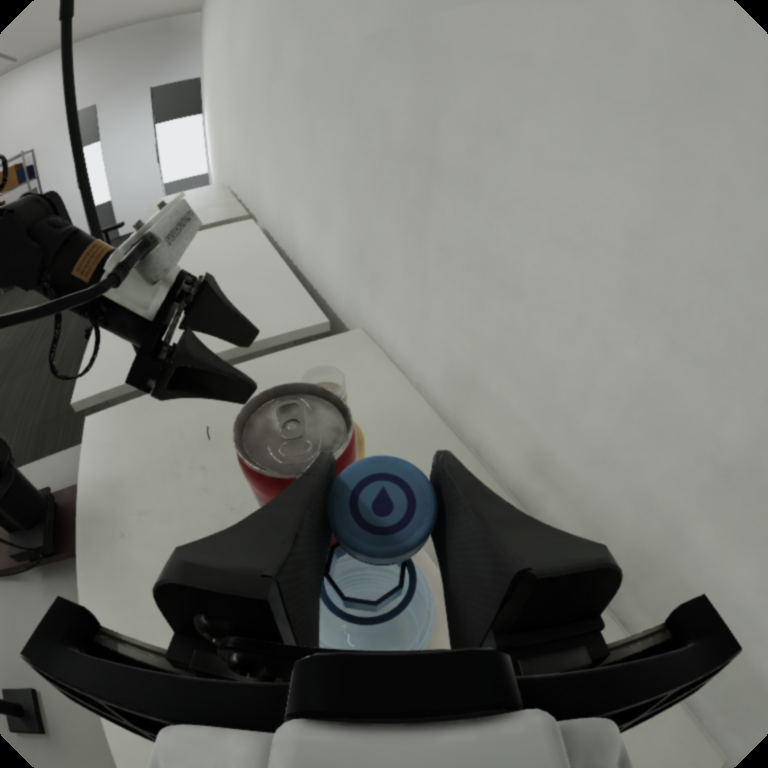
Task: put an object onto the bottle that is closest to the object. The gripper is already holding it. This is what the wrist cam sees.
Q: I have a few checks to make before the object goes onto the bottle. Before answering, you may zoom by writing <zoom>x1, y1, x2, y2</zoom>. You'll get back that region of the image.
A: <zoom>230, 370, 480, 620</zoom>
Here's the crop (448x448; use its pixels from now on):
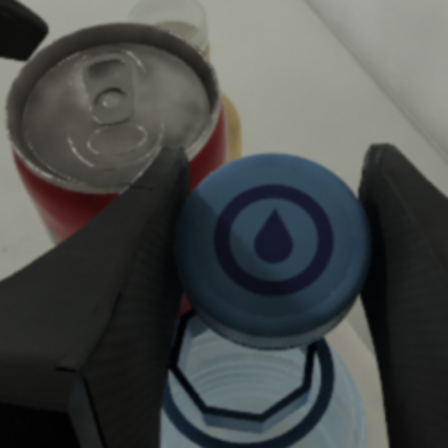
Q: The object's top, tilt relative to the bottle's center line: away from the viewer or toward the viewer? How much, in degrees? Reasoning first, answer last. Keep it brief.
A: If it were straight, the object would be seen about 27° from end-on
It's seen about 16° from end-on
Its top leans 27 - 16 = 11° toward the viewer, so its bottom points away from the viewer
Final answer: toward, 11 degrees
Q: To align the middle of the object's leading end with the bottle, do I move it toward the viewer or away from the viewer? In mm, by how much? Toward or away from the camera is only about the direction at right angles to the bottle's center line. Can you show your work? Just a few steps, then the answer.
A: Bottom at (271, 262), bottle at (243, 352)
Gap along the axis ≈ 6.3 mm
Pushed straight on, it lands at (270, 277)
Its miss has a component of 75.0 px away from the viewer
Scale that way ≈ 5.2 px/mm
Offset = 75.0 / 5.2 = 14.4 mm
Final answer: toward, 14.4 mm
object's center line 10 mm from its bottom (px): (273, 245)
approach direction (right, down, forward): [-0.03, 0.74, 0.67]
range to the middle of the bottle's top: 11.2 cm
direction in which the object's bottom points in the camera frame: [-0.03, 0.60, 0.80]
